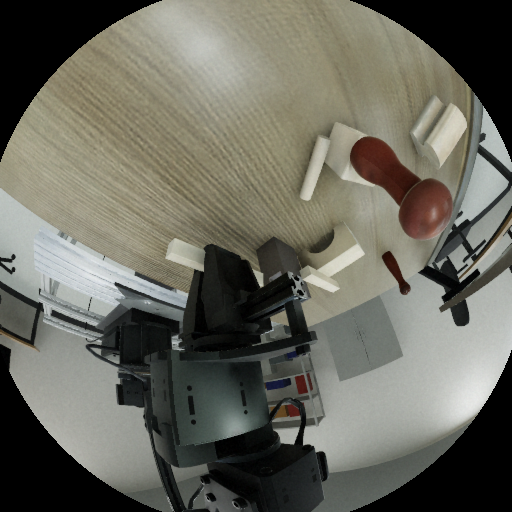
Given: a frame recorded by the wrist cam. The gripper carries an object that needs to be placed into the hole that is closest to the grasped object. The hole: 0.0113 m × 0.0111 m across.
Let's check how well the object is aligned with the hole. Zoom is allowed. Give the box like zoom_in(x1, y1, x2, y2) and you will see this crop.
zoom_in(210, 210, 310, 310)
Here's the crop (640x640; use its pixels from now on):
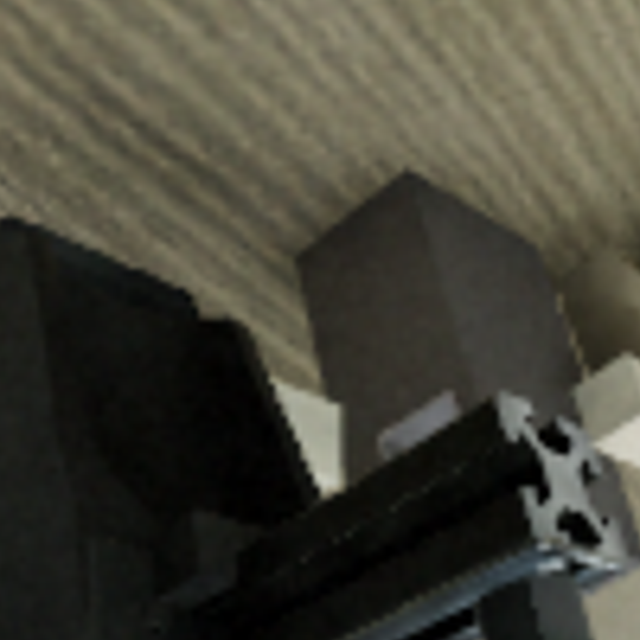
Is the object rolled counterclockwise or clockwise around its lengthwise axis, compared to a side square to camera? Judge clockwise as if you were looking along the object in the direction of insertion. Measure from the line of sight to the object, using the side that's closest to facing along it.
counterclockwise
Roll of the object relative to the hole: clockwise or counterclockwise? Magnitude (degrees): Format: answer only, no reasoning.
clockwise, 15.0°
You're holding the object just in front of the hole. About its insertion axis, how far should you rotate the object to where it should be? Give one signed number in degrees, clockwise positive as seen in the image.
-15.0°
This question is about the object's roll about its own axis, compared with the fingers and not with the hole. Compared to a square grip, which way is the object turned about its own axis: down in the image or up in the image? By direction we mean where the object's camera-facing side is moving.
down
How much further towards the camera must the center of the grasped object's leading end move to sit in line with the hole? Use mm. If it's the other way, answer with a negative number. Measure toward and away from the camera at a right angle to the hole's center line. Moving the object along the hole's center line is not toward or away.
3
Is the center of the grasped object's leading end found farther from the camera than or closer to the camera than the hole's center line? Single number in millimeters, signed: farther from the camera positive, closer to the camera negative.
3
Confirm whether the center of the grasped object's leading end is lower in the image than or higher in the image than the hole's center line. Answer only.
lower
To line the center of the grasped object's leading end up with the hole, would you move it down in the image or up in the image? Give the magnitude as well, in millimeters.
up, 4 mm
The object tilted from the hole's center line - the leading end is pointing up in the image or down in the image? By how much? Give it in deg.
Unclear from this view: probably between 19.0° up and 9.0° down. I'd look again from closer, or from another side.
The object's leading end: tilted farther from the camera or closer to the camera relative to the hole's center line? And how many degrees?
Hard to tell from this view: somewhere between 9.0° closer and 19.0° farther. A closer look or another angle would help.
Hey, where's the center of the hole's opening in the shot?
[425, 456]
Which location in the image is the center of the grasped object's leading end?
[312, 452]
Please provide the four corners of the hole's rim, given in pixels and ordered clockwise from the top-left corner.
[383, 438], [448, 396], [470, 475], [402, 515]
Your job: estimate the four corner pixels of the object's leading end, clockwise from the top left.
[283, 422], [342, 402], [342, 484], [281, 501]
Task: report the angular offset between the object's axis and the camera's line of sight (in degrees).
48.1°
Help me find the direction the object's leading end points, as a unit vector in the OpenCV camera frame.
[0.71, 0.33, 0.62]
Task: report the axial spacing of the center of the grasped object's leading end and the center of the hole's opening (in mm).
16 mm
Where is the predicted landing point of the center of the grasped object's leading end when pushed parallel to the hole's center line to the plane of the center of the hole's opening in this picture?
[399, 480]
